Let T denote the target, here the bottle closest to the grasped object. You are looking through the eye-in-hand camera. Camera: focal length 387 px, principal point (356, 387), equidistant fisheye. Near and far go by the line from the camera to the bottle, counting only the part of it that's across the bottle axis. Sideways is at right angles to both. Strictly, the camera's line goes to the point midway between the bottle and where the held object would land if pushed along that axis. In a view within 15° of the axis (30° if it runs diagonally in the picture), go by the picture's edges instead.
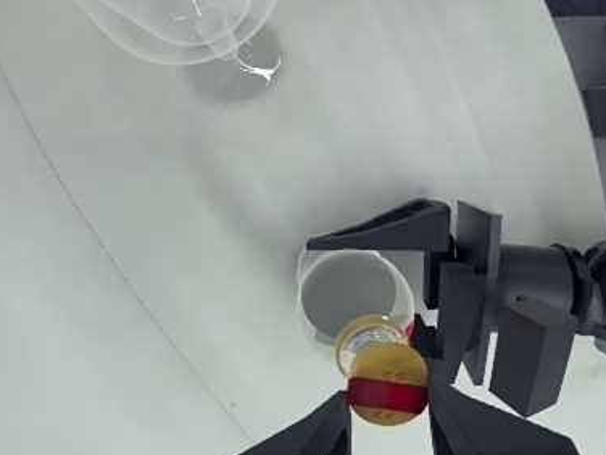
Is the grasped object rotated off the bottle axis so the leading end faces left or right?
right

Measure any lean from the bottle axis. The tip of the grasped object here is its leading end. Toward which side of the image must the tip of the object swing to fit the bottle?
Left
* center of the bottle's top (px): (379, 370)
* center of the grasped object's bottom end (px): (388, 376)
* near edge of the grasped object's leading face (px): (374, 343)
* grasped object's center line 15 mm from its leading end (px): (388, 399)
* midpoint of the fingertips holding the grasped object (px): (388, 397)
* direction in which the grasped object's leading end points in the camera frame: [0.06, -0.56, 0.82]
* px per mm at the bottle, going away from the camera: 2.2
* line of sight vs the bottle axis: 33°
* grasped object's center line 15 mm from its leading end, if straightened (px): (398, 398)
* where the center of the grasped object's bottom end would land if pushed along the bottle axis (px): (384, 368)
